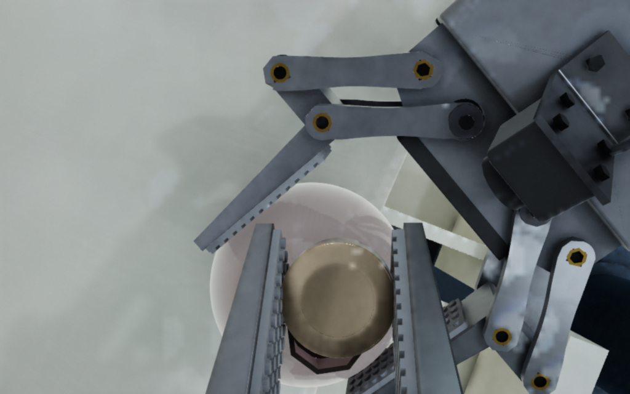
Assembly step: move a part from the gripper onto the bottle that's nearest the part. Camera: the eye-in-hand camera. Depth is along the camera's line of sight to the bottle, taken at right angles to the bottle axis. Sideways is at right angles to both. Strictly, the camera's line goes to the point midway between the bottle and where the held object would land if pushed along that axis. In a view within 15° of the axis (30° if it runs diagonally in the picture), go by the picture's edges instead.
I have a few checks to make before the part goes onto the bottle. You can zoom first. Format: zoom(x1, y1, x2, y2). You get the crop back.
zoom(180, 124, 450, 394)
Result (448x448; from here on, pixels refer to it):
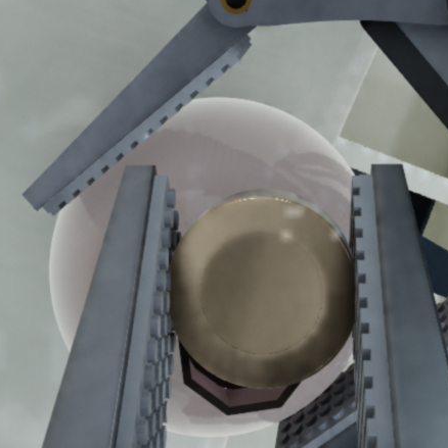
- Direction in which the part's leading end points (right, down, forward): [0.08, 0.00, 1.00]
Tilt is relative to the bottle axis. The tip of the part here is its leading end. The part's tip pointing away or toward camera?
away
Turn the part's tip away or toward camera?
toward
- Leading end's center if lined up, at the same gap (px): (248, 351)
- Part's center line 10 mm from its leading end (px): (263, 287)
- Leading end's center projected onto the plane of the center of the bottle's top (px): (263, 273)
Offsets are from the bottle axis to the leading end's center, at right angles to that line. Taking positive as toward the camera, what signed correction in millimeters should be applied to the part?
-9.9 mm
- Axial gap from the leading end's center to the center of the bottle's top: 2.6 mm
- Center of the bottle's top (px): (247, 346)
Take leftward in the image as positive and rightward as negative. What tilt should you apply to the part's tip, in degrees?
7.6°
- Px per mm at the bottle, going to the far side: 5.9
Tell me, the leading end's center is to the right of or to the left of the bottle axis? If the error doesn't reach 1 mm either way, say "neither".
Right
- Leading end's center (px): (265, 277)
